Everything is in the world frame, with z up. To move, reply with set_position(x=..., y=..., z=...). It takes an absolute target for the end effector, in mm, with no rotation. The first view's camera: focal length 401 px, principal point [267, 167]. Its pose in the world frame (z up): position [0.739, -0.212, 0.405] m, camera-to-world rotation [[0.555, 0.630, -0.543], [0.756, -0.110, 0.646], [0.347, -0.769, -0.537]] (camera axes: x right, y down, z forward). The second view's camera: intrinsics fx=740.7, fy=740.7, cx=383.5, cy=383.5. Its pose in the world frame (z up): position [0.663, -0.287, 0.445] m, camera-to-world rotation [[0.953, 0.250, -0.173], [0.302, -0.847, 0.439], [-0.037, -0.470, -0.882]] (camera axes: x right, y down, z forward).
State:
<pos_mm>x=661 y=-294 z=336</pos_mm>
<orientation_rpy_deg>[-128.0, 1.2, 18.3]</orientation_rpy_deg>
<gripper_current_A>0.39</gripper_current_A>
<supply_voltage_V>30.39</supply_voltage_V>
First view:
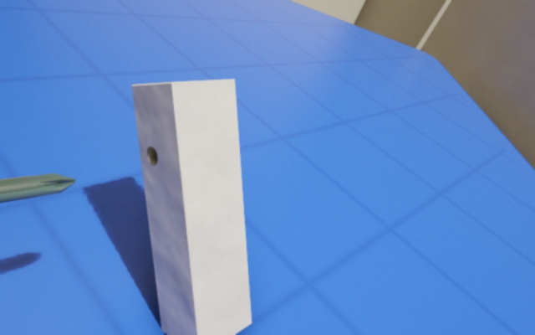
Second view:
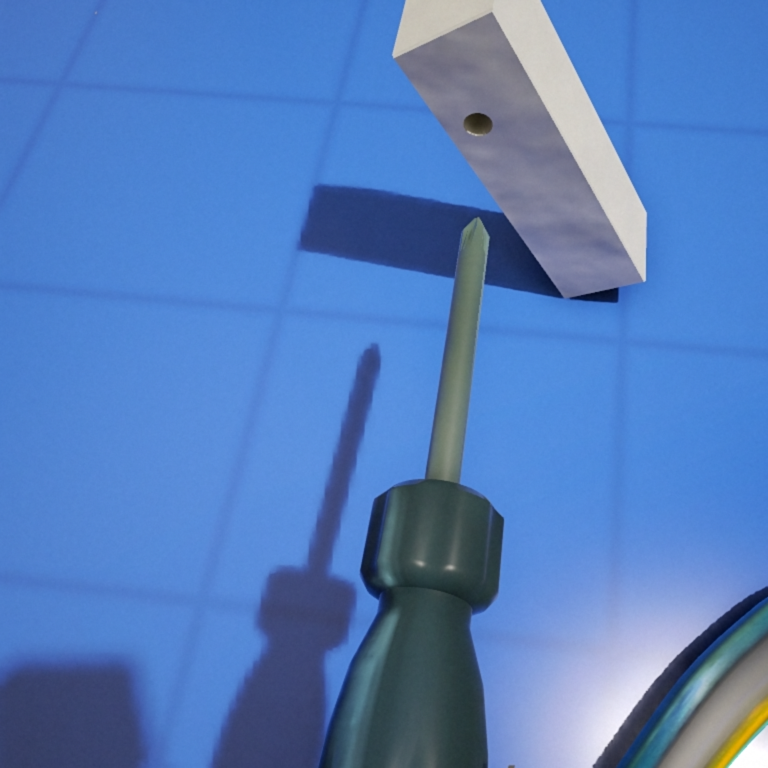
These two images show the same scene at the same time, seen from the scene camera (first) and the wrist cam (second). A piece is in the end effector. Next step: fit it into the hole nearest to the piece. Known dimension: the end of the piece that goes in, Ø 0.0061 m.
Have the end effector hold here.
set_position(x=661, y=-294, z=336)
